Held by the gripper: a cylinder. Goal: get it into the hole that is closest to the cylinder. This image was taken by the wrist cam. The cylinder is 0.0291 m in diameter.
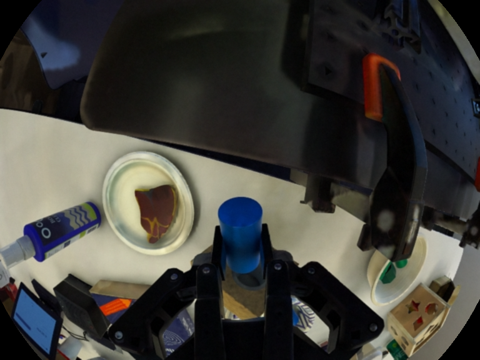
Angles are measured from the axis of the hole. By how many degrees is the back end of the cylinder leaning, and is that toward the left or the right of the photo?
9°, toward the left.
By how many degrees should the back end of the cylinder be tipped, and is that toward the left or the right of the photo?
9°, toward the right.
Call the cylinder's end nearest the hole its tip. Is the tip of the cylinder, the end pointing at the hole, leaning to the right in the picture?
Yes
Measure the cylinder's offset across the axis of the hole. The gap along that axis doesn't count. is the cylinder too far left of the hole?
yes
